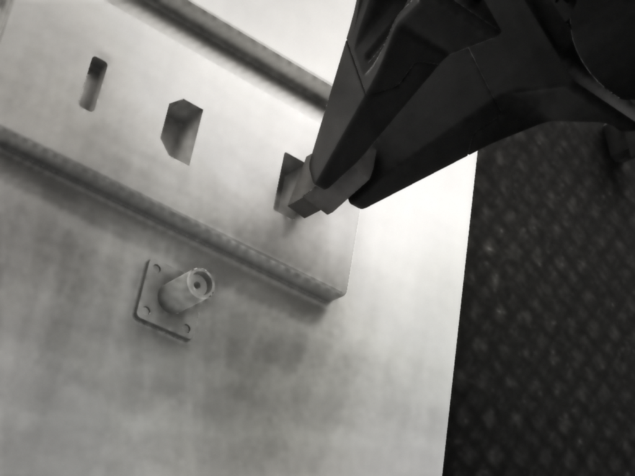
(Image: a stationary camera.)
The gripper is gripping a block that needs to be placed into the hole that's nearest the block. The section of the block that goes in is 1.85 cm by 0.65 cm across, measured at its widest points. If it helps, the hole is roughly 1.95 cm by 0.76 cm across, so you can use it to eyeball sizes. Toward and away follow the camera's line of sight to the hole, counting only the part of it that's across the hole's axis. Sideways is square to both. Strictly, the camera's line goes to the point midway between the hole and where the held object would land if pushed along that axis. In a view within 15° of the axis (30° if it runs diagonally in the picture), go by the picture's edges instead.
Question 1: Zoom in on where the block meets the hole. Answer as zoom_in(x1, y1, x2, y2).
zoom_in(240, 110, 390, 260)
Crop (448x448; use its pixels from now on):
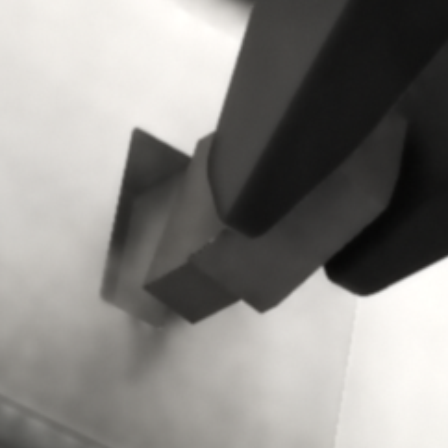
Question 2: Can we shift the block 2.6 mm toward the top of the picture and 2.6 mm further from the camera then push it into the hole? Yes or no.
No. That move goes the wrong way. Turn the block 9° anticlockwise, as seen from its back end. Shift the block 2.6 mm toward the top of the picture and 2.6 mm nearer to the camera. Then push it straight in.
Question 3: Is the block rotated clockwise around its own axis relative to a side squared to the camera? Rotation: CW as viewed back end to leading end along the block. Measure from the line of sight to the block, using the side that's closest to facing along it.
No
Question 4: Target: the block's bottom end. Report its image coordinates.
(196, 231)
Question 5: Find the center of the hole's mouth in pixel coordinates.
(148, 227)
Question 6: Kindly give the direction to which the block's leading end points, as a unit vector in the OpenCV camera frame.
[-0.60, 0.29, 0.74]
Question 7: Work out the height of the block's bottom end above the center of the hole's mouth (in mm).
2.8
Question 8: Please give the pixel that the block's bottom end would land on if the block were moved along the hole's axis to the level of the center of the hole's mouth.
(178, 240)
